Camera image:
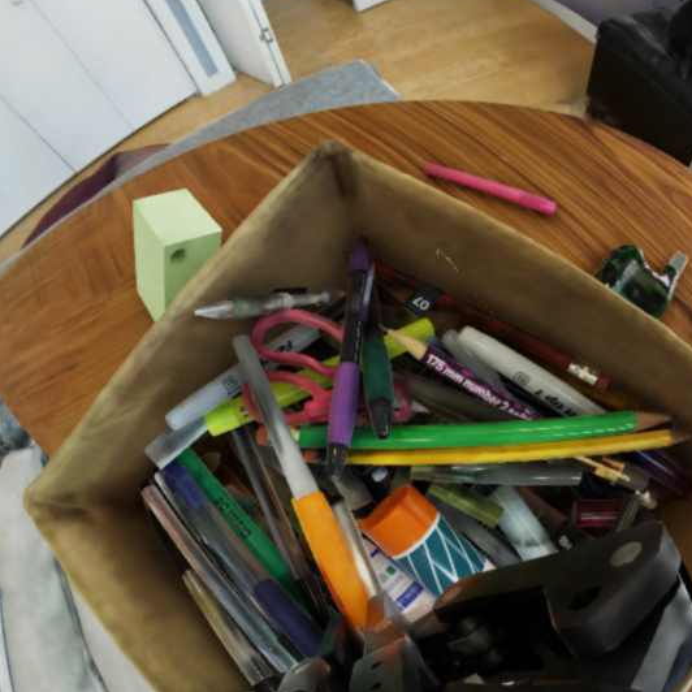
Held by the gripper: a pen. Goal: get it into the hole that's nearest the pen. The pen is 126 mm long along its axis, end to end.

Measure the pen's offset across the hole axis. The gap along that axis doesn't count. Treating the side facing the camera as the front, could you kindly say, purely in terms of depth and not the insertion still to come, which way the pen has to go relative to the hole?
Toward the back
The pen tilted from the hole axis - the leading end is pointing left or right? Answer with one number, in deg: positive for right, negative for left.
12
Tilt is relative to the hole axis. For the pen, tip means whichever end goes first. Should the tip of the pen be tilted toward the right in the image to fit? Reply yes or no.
no
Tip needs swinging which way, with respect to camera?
Toward the camera.
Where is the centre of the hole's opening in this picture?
(179, 256)
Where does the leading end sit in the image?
(240, 340)
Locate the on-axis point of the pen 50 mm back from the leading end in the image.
(282, 439)
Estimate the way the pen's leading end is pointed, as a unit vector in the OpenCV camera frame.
[-0.37, -0.74, 0.56]
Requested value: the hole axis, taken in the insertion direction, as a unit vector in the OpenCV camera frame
[-0.57, -0.67, 0.48]
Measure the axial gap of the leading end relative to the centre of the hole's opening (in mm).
65.7 mm
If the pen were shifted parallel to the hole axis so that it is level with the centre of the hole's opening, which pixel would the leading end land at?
(176, 252)
